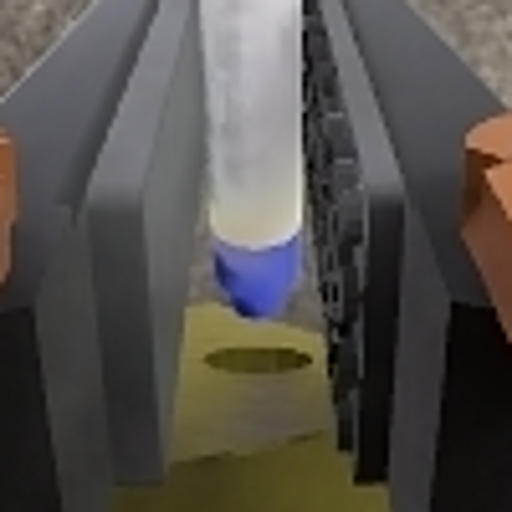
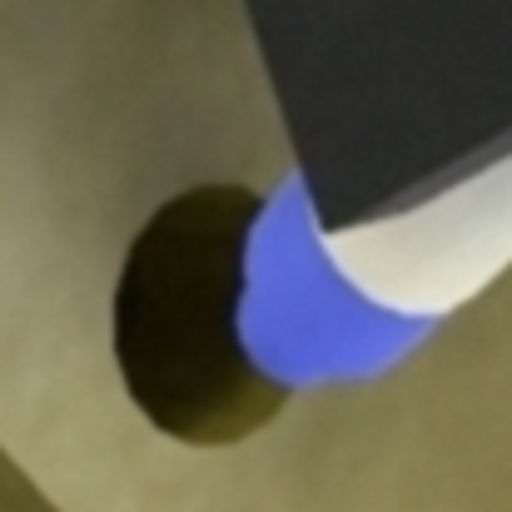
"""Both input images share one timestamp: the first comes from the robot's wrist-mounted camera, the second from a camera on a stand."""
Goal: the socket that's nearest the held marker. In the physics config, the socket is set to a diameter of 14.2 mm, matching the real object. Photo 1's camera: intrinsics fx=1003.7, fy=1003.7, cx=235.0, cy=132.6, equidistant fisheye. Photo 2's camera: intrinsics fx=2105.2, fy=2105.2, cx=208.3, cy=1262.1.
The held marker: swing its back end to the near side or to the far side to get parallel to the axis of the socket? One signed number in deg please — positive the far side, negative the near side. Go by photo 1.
30

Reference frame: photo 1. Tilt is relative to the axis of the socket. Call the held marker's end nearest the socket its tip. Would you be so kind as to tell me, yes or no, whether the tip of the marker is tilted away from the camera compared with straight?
Yes

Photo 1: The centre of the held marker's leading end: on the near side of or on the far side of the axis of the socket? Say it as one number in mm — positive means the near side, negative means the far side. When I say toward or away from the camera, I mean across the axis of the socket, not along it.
0.0

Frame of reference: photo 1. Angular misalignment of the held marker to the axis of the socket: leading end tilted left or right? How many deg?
0 degrees
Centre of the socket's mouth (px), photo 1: (257, 359)
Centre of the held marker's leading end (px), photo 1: (257, 303)
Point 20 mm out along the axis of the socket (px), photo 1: (256, 205)
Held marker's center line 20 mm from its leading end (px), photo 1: (254, 173)
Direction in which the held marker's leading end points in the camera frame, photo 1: [0.03, 0.85, 0.53]
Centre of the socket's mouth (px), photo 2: (216, 318)
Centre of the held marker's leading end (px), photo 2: (288, 328)
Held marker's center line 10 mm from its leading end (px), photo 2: (372, 241)
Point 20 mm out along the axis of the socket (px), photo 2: (425, 351)
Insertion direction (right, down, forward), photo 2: [-0.55, -0.41, 0.73]
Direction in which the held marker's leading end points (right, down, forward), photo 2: [-0.41, 0.06, 0.91]
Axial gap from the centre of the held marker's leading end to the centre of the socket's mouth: 7.4 mm
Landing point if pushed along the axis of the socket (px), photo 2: (217, 317)
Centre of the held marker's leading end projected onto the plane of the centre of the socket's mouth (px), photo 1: (257, 359)
